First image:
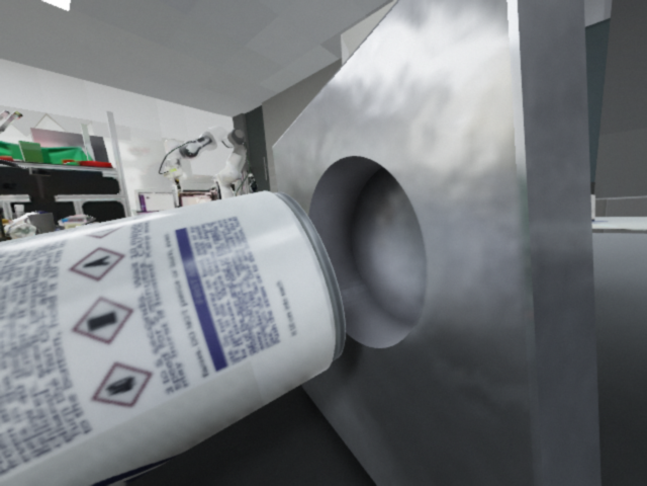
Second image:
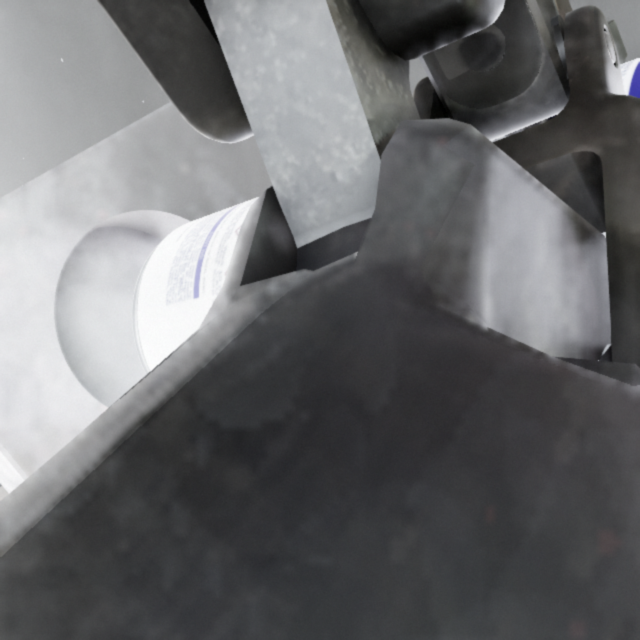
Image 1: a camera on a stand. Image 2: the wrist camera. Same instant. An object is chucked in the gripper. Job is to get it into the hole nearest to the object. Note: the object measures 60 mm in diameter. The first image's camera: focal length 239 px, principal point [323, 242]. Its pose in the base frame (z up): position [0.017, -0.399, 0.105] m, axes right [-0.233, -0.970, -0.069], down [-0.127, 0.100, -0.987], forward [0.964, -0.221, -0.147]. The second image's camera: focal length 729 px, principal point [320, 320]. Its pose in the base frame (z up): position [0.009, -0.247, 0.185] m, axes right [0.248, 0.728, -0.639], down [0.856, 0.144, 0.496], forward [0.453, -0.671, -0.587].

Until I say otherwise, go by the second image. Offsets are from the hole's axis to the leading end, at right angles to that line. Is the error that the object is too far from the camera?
Yes
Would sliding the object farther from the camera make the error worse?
Yes
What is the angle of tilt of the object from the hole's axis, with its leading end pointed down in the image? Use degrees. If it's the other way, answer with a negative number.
1
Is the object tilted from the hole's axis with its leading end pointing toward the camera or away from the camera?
Toward
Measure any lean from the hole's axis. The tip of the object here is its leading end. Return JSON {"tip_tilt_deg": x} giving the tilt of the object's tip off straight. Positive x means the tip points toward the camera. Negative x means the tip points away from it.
{"tip_tilt_deg": 9}
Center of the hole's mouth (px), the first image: [347, 253]
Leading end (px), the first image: [299, 275]
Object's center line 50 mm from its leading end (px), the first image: [124, 339]
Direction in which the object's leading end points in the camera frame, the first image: [0.87, -0.28, 0.42]
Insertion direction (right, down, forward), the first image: [0.87, -0.13, 0.48]
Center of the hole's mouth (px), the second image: [160, 314]
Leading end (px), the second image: [217, 325]
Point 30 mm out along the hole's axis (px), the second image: [213, 302]
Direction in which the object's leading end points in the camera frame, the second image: [-0.74, 0.14, 0.66]
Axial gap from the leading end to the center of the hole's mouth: 0.0145 m
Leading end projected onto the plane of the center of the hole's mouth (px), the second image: [192, 329]
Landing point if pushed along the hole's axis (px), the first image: [334, 267]
